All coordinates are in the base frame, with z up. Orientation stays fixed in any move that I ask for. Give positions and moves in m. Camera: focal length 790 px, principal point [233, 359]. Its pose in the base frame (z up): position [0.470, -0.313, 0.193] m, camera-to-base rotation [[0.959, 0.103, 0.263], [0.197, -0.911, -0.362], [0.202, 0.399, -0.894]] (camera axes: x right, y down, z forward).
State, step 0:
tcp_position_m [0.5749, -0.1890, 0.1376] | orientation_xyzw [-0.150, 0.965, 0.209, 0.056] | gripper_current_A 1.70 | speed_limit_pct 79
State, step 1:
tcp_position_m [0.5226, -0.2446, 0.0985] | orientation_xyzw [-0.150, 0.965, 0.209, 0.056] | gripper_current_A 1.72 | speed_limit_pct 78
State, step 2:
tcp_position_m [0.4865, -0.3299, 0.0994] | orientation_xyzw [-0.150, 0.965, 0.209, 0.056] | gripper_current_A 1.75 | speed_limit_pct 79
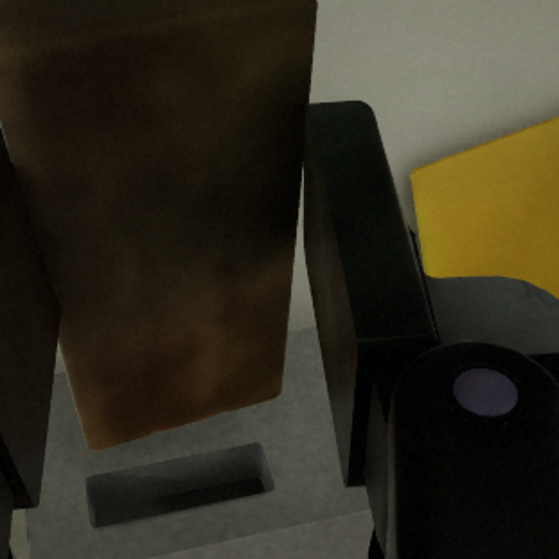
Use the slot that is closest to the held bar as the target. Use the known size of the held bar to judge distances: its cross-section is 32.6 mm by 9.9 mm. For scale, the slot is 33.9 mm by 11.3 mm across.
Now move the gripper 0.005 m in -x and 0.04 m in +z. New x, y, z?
[0.4815, -0.3299, 0.1394]

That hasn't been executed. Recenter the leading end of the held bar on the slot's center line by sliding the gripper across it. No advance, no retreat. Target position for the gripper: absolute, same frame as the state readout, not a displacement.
[0.4849, -0.3305, 0.0996]
